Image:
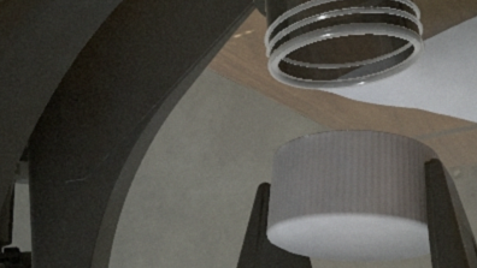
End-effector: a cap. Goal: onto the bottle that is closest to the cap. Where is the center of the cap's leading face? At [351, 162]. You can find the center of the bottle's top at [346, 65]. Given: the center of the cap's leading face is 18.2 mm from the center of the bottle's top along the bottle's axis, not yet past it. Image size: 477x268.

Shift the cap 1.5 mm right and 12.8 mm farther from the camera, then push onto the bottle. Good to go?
Not yet. That move goes the wrong way. Swing the cap's back end 7 degrees right and 12 degrees farther from the camera, pivoting on its leading end. Shift the cap 1.5 mm right and 12.8 mm closer to the camera. Then slide it straight on.
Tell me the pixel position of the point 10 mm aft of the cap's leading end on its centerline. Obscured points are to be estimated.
[350, 205]
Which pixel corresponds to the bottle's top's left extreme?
[268, 75]
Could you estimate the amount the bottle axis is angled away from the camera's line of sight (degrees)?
69
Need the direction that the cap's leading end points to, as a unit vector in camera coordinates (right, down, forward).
[0.04, -0.89, 0.45]
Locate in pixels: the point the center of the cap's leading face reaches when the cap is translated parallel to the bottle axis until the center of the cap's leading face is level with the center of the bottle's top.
[342, 85]
